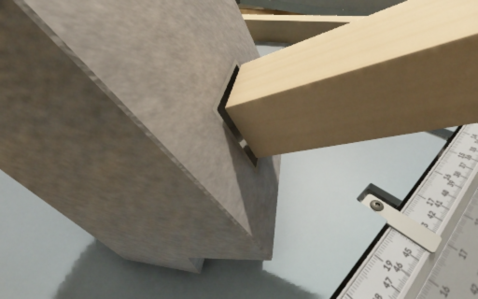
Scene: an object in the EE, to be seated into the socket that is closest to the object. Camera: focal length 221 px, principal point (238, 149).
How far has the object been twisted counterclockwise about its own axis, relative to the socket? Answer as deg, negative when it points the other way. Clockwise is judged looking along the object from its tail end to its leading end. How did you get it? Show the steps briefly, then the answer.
Across its leading end, its midline runs from (233, 84) to (261, 133)
Matched to the socket, that would run from (233, 83) to (260, 134)
So it's rolled about 2° counterclockwise
Answer: 2

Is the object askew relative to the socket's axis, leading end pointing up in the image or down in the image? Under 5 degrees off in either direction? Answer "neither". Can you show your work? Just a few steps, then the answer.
Leading end at (248, 111)
50 mm back along its center line: (417, 65)
If it were straight, that would be at (416, 58)
The difference has a component of 6.7 px down in the image
At about 3.86 px/mm, that's 6.7 / 3.86 = 1.7 mm
Its tail end leans asin(1.7 / 50) = 2° that way, so its leading end points up in the image
Answer: neither

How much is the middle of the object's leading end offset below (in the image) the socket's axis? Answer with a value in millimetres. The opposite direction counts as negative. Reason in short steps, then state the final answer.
Leading end at (248, 111), socket at (246, 114)
Gap along the axis ≈ 2.1 mm
Pushed straight in, it lands at (243, 112)
Its miss has a component of 2.8 px up in the image
Scale that way ≈ 2.69 px/mm
Offset = 2.8 / 2.69 = 1.0 mm
Answer: -1.0

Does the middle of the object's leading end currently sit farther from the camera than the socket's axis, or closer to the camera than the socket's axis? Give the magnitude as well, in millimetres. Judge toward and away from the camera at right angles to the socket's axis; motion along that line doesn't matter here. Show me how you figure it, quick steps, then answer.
Leading end at (248, 111), socket at (246, 114)
Gap along the axis ≈ 2.1 mm
Pushed straight in, it lands at (243, 112)
Its miss has a component of 2.0 px closer to the camera
Scale that way ≈ 1.07 px/mm
Offset = 2.0 / 1.07 = 1.9 mm
Answer: Closer, 1.9 mm
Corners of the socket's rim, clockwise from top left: (236, 63), (265, 118), (255, 168), (216, 109)
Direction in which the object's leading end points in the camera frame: [-0.87, 0.16, 0.46]
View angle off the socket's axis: 67 degrees
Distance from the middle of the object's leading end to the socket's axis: 2.1 mm
